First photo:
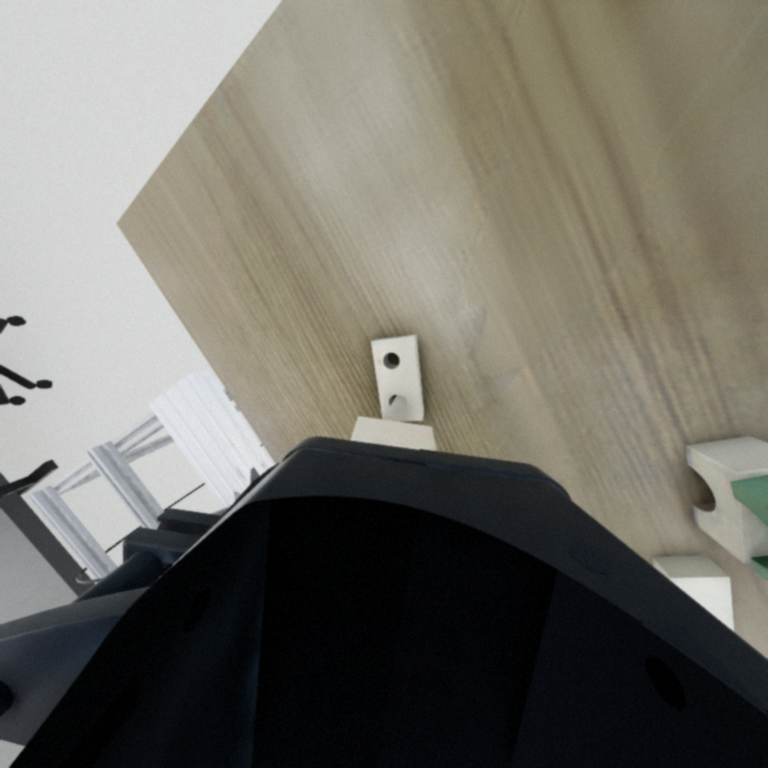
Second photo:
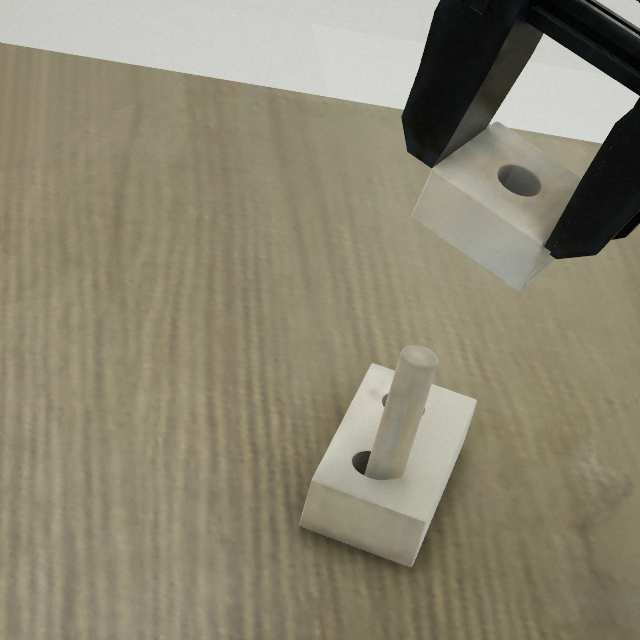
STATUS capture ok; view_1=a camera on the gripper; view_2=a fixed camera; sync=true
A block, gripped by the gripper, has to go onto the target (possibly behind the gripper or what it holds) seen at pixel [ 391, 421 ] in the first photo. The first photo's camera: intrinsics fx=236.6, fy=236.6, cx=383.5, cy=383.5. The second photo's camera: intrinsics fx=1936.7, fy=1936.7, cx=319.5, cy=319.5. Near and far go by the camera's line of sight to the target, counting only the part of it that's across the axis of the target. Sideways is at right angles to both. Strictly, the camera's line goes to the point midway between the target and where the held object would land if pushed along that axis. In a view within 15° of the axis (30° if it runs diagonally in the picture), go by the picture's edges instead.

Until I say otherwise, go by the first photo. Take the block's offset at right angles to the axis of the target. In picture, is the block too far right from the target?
Yes
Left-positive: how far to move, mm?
5 mm
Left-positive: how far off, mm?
-5 mm
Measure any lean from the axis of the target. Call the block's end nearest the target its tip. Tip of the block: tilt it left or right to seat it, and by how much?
Right by 11°
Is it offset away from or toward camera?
Toward
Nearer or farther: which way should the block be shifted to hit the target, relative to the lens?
Farther
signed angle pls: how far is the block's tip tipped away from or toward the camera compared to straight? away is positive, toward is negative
-5°
